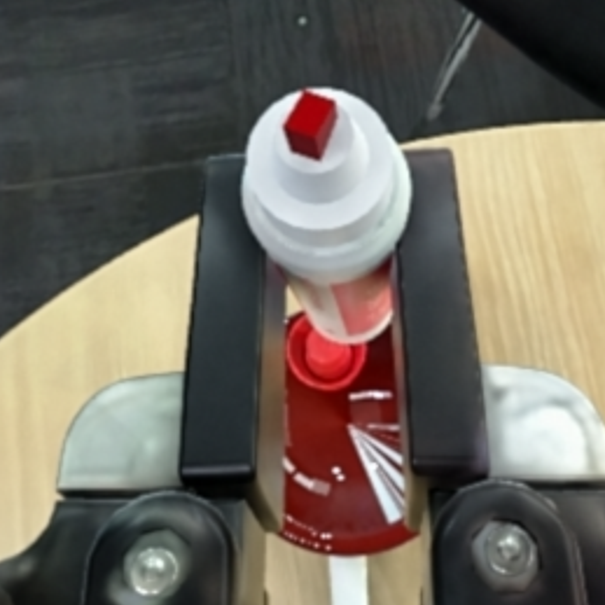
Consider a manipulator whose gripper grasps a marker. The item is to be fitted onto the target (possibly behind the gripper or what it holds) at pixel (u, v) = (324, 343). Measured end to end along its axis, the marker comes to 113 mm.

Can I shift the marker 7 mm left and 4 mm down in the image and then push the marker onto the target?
No. Tilt the marker's top 6° up in the image, pivoting on its lower end. Then make that move, and push it straight on.
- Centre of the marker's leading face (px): [349, 298]
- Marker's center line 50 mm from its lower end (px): [340, 256]
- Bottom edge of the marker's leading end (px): [350, 343]
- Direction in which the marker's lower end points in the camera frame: [0.05, 0.20, 0.98]
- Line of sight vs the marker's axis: 7°
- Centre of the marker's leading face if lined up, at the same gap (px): [317, 319]
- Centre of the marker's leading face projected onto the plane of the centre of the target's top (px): [352, 325]
